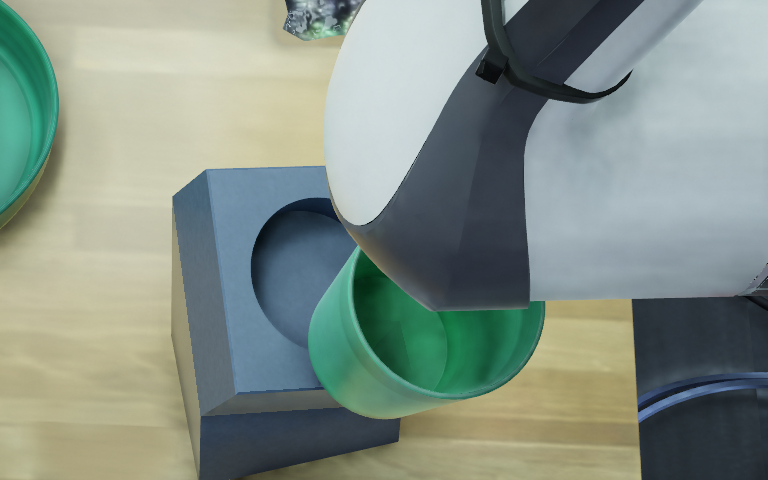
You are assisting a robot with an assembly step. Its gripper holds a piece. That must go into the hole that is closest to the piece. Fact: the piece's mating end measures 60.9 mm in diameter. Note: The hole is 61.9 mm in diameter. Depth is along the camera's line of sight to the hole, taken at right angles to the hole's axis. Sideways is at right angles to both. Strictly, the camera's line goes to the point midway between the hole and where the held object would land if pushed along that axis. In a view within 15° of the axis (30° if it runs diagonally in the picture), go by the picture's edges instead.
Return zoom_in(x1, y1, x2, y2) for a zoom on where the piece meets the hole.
zoom_in(160, 50, 590, 480)
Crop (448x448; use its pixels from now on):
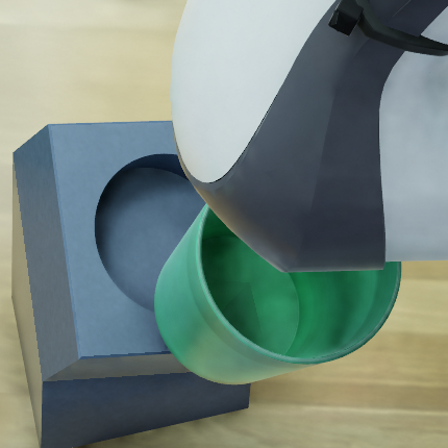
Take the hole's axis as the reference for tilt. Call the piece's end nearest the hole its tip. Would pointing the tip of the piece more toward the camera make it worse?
No
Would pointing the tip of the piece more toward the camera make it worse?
No
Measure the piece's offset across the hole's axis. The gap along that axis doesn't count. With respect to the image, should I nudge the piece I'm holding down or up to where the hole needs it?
up
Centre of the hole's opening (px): [173, 234]
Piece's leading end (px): [228, 308]
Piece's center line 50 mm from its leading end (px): [269, 278]
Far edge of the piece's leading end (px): [289, 269]
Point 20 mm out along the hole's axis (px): [194, 221]
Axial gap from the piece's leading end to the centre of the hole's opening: 6 mm
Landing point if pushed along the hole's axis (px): [221, 312]
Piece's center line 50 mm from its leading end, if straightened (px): [283, 276]
